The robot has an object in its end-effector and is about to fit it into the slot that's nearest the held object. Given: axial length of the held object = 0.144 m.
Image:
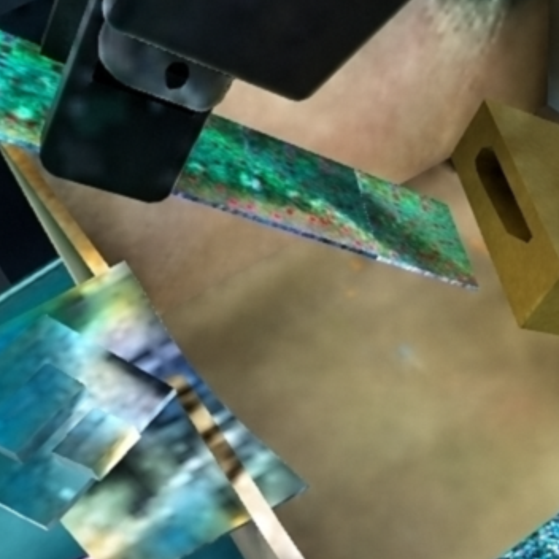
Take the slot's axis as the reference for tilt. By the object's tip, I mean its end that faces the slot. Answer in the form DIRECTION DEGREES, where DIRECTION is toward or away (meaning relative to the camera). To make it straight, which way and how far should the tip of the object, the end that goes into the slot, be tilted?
toward 4
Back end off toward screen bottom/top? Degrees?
Toward screen top, 5°
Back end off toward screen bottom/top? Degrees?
Toward screen top, 5°
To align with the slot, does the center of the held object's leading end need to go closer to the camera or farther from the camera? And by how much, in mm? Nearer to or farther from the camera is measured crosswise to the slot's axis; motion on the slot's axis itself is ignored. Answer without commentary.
Closer, 9 mm
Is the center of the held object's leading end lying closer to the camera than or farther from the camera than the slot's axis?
Farther
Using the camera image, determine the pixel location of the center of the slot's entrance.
[500, 197]
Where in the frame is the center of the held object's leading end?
[457, 246]
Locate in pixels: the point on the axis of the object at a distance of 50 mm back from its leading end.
[274, 181]
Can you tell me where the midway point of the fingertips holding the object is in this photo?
[97, 127]
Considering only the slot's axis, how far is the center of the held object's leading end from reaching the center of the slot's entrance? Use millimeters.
3 mm
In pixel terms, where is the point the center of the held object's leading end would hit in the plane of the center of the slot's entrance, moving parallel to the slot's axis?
[467, 248]
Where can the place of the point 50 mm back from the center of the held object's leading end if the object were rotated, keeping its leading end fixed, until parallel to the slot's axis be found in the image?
[264, 199]
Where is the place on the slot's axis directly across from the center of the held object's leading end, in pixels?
[490, 193]
